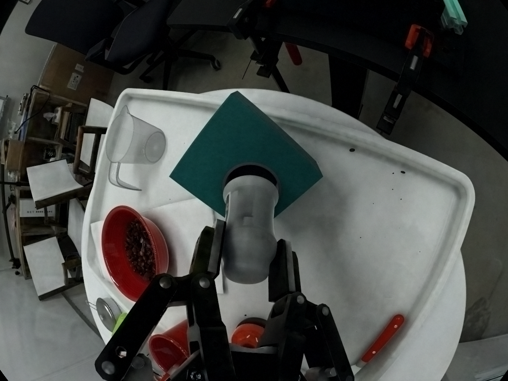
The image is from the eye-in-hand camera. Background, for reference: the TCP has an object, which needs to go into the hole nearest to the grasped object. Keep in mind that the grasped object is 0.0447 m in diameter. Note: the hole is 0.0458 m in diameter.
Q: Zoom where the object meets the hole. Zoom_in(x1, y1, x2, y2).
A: zoom_in(140, 100, 350, 310)
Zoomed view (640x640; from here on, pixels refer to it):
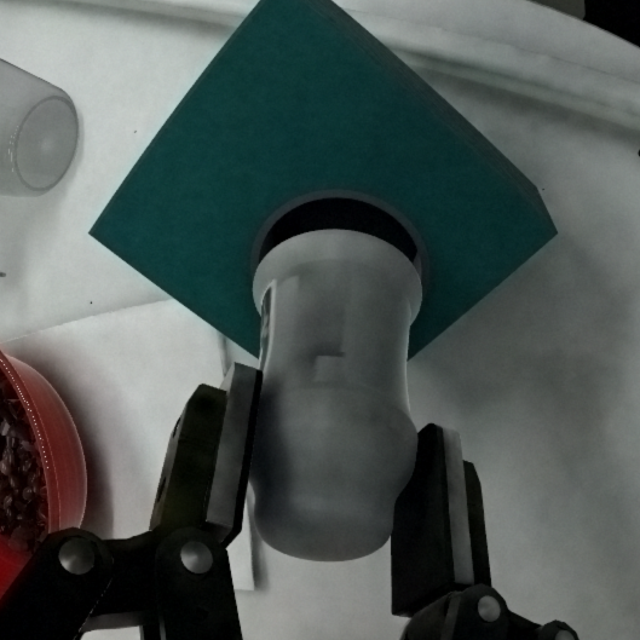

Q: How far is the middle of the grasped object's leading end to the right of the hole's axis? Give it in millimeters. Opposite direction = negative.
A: 0.3

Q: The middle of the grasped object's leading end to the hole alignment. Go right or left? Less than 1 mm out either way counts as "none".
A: none

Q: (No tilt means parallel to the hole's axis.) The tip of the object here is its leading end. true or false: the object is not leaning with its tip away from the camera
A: true

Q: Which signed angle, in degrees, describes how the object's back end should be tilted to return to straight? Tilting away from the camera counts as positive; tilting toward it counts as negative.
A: -13°

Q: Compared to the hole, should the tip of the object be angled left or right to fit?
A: Right.

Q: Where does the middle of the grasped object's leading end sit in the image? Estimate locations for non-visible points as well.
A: (337, 292)

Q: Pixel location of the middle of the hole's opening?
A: (339, 273)

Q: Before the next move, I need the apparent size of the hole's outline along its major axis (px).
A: 163 px

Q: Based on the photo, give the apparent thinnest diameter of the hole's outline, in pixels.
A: 141 px

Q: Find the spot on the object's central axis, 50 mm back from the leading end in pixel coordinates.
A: (327, 456)

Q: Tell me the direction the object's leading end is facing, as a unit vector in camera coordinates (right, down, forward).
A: [0.03, -0.70, 0.72]

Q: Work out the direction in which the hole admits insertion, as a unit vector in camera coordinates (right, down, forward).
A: [0.07, -0.50, 0.86]

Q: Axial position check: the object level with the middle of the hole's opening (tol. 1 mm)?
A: no

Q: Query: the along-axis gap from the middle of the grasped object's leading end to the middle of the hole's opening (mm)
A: 10.2 mm

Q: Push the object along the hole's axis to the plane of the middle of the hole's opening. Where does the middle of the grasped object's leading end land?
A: (340, 272)
